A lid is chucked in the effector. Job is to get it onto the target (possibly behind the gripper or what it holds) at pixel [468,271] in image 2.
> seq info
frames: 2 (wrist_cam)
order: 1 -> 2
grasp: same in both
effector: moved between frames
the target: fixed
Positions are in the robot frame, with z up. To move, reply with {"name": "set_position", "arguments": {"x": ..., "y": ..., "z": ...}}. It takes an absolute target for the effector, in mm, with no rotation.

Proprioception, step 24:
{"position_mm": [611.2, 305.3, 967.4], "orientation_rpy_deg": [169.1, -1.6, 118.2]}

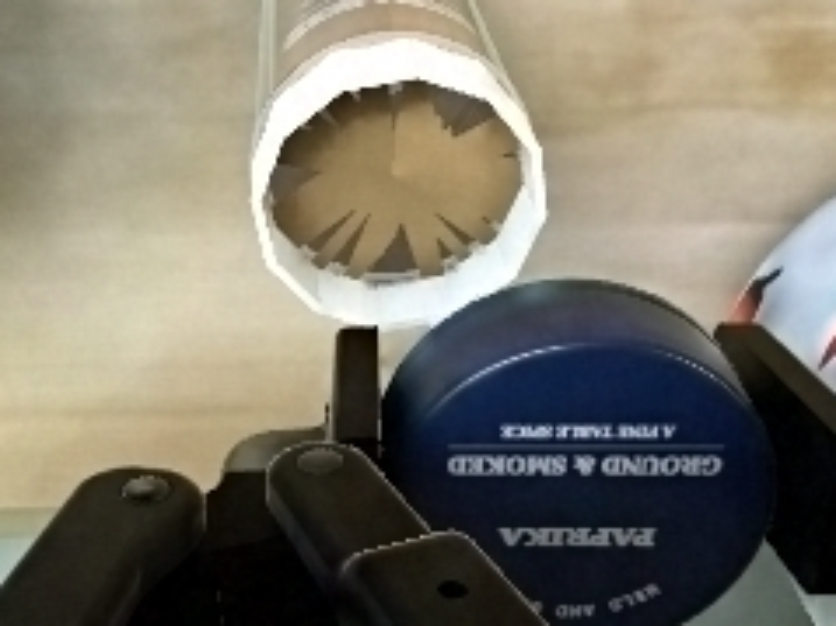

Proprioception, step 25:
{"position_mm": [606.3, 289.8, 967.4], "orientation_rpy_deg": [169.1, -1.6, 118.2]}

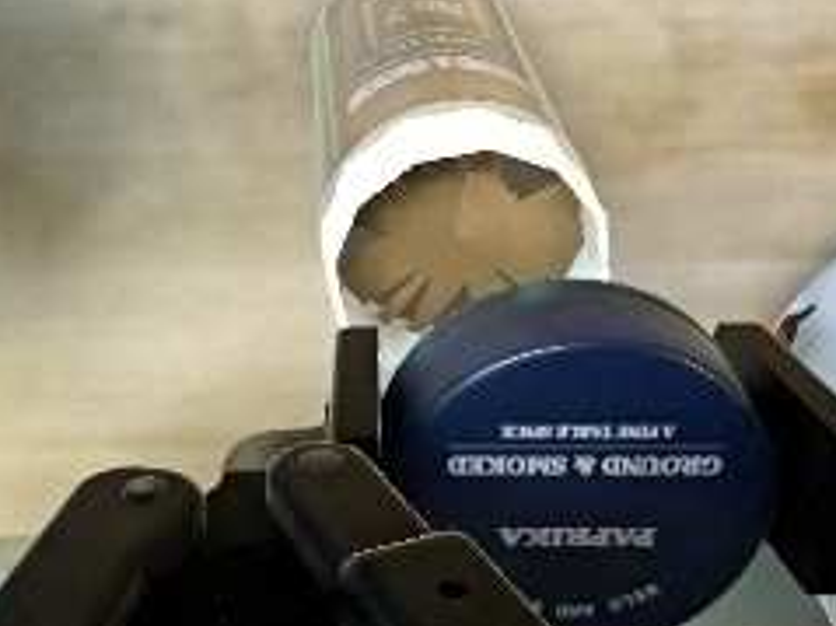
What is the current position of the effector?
[606.3, 289.8, 967.4]

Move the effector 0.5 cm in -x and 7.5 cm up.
{"name": "set_position", "arguments": {"x": 601.3, "y": 289.8, "z": 1042.4}}
